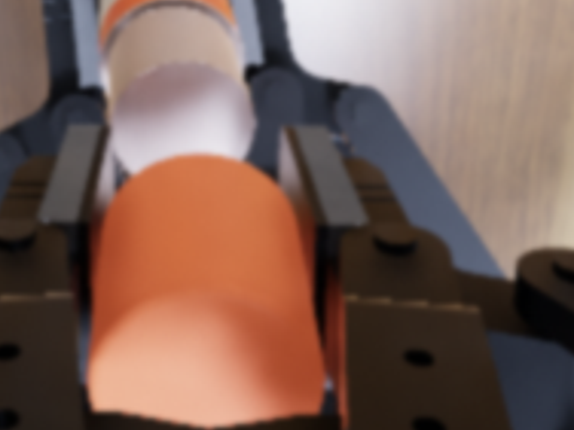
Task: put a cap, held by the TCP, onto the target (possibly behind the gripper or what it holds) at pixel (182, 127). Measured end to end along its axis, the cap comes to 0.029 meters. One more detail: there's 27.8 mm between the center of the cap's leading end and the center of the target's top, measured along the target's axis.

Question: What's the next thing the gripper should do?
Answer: Tilt the cap's back end 4 degrees to the right, pivoting on its leading end. Move the cap 2.2 mm toward the viewer. Then guide it straight on.
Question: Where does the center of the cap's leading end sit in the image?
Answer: [199, 239]
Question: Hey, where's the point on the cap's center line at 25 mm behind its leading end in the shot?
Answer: [205, 366]
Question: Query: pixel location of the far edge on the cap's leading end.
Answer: [212, 320]
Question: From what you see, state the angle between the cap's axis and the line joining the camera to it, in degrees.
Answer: 34 degrees
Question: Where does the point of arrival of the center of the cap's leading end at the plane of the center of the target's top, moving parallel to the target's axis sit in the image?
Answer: [183, 139]
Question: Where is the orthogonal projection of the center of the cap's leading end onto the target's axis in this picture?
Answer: [198, 225]
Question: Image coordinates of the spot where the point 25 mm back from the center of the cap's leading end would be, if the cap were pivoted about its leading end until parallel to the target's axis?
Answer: [220, 368]
